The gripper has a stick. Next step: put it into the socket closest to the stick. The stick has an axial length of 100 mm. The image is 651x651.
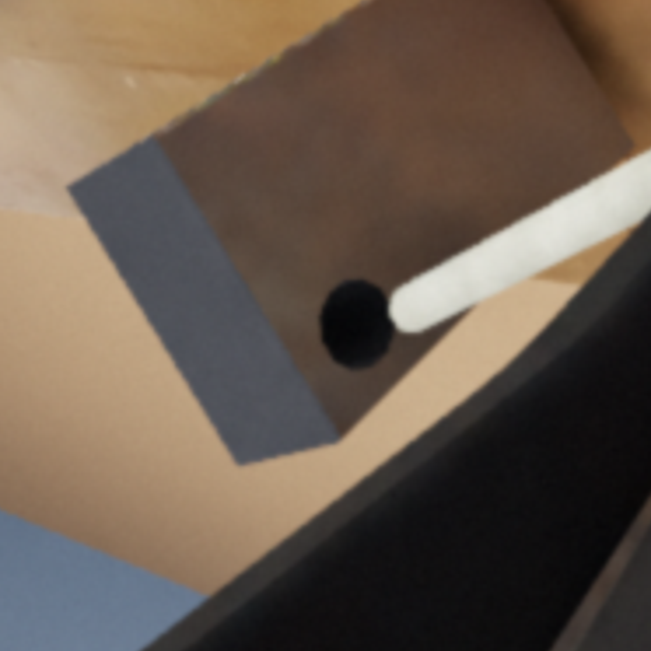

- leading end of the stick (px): x=410, y=308
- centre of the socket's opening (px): x=357, y=323
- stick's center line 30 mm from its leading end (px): x=576, y=221
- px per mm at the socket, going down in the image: 9.8
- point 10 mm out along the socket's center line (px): x=410, y=306
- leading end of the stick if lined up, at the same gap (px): x=407, y=306
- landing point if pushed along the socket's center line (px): x=360, y=325
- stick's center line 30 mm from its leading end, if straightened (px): x=599, y=245
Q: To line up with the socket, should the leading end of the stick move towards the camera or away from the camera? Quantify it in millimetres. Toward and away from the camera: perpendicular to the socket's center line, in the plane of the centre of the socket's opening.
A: towards, 0.3 mm
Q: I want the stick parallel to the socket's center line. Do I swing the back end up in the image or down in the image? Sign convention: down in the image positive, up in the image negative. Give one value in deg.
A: 5
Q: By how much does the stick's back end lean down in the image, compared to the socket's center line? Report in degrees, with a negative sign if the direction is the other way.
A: -5
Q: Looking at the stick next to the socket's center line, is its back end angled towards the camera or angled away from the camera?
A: towards
